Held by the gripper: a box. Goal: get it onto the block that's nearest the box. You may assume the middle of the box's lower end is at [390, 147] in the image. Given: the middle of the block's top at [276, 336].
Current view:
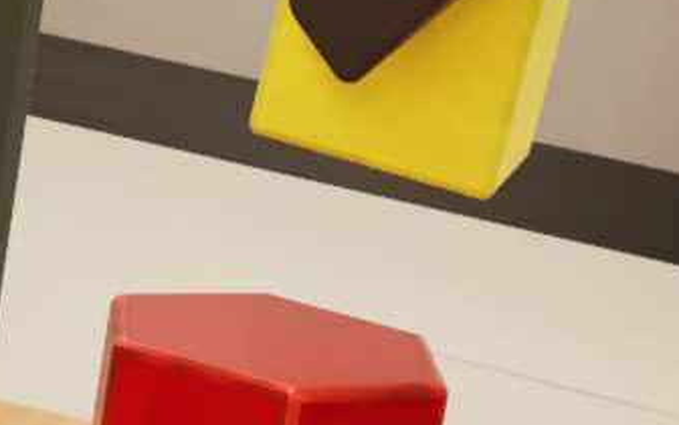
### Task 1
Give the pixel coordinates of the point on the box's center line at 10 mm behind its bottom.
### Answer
[411, 67]
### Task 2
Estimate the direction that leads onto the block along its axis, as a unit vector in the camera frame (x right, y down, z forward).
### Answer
[-0.16, 0.97, 0.18]
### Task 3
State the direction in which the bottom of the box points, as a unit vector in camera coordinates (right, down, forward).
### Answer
[-0.24, 0.95, 0.21]
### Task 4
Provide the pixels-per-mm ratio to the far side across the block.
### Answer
2.2
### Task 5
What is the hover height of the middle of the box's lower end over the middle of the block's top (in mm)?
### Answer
19.0
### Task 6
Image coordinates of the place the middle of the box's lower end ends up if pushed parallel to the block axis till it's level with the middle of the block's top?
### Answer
[364, 300]
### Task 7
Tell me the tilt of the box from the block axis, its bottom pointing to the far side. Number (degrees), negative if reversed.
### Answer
2
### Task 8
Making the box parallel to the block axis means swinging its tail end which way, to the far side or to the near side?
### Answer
Far side
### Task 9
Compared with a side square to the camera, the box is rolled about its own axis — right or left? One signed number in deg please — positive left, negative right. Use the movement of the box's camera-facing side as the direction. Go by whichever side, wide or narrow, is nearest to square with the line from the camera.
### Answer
9
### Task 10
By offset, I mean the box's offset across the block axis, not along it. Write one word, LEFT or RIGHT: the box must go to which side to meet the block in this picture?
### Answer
LEFT
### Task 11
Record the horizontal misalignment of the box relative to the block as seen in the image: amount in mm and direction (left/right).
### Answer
9.5 mm right
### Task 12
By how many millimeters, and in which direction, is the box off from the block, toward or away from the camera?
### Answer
24.5 mm away from the camera
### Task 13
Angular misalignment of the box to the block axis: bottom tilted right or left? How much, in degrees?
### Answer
5 degrees left
